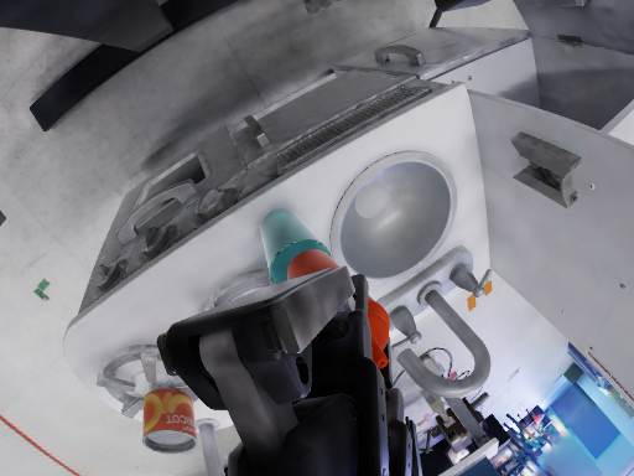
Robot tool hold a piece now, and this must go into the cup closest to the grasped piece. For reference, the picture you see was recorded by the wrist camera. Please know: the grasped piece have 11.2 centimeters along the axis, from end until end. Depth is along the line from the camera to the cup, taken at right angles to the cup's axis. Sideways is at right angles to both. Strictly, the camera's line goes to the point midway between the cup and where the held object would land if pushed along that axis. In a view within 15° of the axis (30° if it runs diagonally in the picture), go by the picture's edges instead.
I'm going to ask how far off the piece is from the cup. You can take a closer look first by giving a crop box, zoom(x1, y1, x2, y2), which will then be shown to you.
zoom(210, 160, 470, 420)
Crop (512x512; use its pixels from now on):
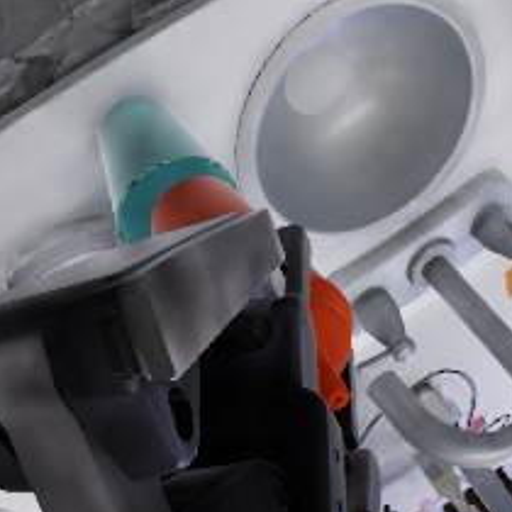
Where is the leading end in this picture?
(197, 220)
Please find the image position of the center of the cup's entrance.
(179, 211)
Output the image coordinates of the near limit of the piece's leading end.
(175, 181)
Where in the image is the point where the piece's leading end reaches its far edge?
(218, 257)
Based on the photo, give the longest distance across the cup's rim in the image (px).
120 px
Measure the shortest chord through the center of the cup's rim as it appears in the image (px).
93 px
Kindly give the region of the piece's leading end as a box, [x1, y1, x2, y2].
[150, 174, 243, 264]
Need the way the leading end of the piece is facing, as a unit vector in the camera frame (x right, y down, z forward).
[-0.28, -0.25, 0.93]
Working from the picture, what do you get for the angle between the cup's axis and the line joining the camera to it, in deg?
40°
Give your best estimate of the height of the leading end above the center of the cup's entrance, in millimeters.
13.8 mm
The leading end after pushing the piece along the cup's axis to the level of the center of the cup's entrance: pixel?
(186, 199)
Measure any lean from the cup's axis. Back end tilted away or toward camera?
toward
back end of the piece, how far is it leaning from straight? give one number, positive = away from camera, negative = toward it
-15°
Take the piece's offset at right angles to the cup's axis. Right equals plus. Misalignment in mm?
4.5 mm
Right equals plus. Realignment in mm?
-4.5 mm
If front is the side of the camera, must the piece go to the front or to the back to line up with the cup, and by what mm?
To the back, 3.5 mm.
